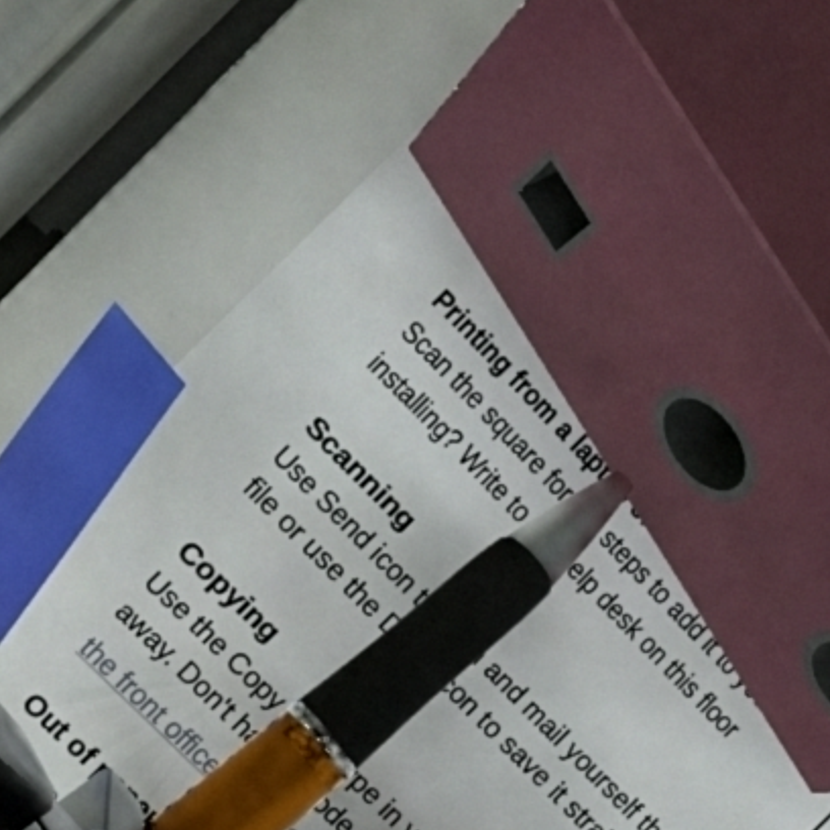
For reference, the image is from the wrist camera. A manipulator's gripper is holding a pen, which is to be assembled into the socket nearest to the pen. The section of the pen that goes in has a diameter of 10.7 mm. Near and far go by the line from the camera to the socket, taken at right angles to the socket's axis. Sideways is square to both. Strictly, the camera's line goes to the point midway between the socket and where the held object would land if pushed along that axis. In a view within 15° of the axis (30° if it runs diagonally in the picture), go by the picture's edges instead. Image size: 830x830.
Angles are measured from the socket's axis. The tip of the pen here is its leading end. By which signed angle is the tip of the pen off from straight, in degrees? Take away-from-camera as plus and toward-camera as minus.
-12°
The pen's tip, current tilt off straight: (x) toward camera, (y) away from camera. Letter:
x
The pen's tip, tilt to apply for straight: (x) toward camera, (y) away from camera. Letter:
y
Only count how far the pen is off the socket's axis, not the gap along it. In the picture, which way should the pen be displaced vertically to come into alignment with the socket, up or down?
Down
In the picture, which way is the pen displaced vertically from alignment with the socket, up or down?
Up
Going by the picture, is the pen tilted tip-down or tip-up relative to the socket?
tip-up
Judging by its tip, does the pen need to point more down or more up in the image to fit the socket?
down
